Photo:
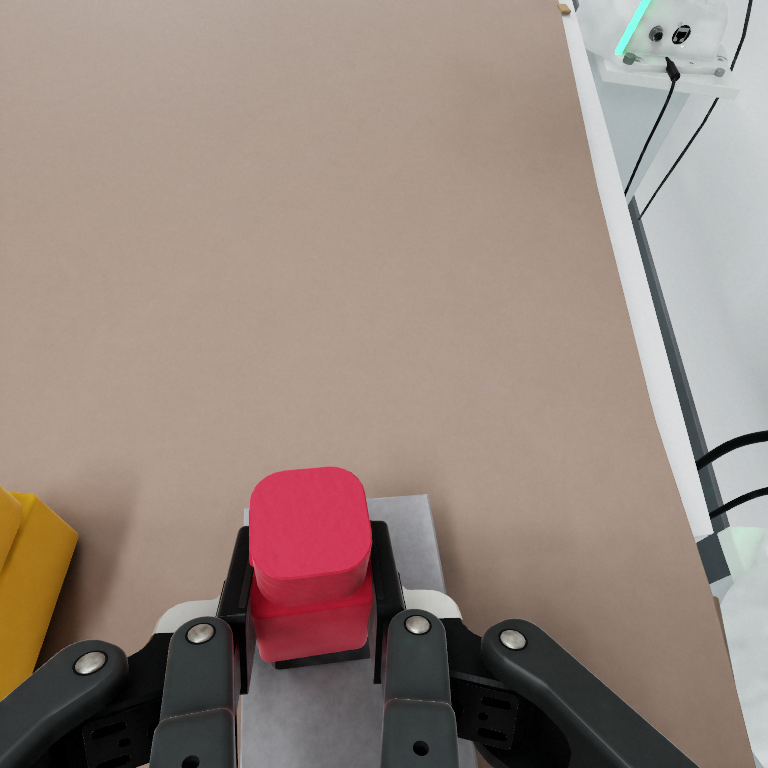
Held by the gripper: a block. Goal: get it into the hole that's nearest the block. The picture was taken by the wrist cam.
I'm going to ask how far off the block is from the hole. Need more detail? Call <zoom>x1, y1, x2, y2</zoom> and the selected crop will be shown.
<zoom>160, 450, 400, 690</zoom>
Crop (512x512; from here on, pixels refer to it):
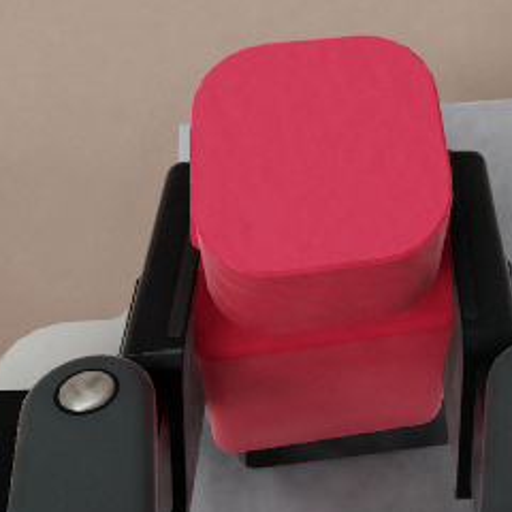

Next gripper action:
Swing the block's tail end 6 deg down in the image, pivoting on its leading end. Move the block 0.0041 m right. Then slide it straight in.

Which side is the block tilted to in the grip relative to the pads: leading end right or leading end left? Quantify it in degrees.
0 deg

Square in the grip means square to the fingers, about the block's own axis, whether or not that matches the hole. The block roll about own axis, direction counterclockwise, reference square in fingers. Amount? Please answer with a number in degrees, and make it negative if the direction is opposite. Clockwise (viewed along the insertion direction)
+6
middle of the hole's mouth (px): (349, 329)
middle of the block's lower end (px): (321, 322)
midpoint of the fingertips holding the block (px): (328, 217)
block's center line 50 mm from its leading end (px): (321, 167)
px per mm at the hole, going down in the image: 7.3
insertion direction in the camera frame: [-0.11, 0.56, 0.82]
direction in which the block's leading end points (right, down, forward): [-0.10, 0.64, 0.76]

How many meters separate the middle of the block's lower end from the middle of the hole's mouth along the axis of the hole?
Can't tell exactly when looking along the axis: about 0.0000 to 0.0080 m. A side view would help.
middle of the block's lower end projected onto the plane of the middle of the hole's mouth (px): (321, 328)
